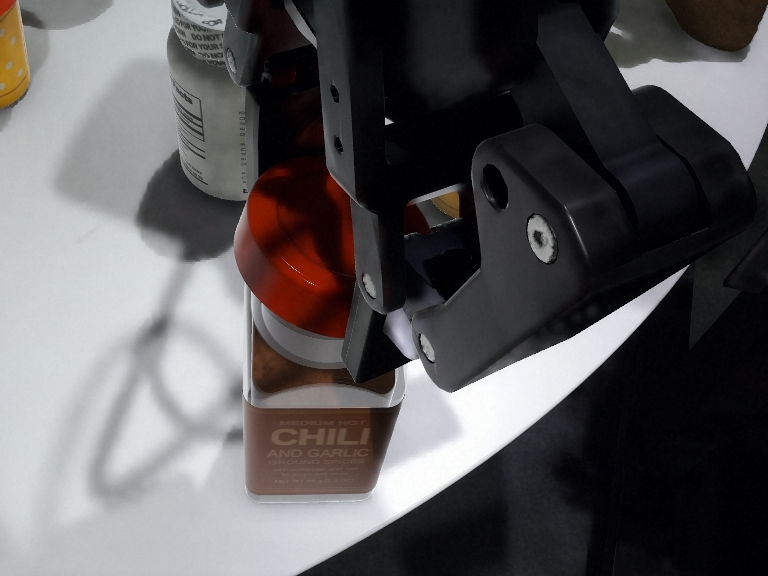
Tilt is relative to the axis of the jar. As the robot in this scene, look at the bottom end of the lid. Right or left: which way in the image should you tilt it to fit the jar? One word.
right

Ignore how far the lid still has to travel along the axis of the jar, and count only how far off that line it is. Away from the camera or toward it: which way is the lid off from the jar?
toward

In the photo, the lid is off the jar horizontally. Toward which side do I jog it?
The right side

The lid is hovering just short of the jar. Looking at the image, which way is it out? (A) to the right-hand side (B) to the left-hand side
B

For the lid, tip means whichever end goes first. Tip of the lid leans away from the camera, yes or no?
No
